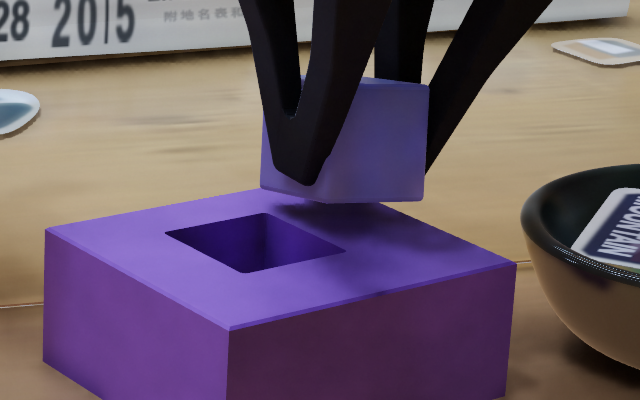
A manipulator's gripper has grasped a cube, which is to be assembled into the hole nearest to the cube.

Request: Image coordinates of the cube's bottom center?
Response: [340, 195]
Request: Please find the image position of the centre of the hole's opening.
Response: [255, 241]
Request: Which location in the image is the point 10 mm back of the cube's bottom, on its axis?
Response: [342, 153]
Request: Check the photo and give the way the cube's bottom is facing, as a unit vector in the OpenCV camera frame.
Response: [-0.05, 0.99, 0.11]
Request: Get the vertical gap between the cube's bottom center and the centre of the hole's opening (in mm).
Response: 5.4 mm
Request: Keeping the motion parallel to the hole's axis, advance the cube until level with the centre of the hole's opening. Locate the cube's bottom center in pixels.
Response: [339, 217]
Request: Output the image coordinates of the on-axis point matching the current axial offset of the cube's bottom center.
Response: [256, 219]
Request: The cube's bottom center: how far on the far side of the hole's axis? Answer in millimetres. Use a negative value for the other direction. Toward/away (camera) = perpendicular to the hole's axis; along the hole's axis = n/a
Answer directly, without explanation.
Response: 21.1
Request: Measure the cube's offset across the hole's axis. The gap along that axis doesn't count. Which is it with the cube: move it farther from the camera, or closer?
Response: Move it closer to the camera, 21.1 mm.
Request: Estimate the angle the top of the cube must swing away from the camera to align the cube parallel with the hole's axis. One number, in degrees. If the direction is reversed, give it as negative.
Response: -12
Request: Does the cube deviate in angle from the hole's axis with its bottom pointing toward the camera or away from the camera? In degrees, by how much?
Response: toward, 12 degrees
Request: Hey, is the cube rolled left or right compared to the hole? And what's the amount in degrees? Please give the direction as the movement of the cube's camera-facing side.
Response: left, 6 degrees
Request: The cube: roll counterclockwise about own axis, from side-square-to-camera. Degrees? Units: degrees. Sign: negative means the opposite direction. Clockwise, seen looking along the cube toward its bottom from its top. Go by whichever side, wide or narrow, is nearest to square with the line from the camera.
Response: 34
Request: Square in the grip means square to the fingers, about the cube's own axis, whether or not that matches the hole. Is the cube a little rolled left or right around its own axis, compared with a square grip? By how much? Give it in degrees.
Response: left, 2 degrees
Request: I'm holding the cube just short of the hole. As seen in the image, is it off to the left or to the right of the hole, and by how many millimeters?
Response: To the right, 19.2 mm
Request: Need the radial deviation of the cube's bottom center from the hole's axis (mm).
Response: 28.5 mm
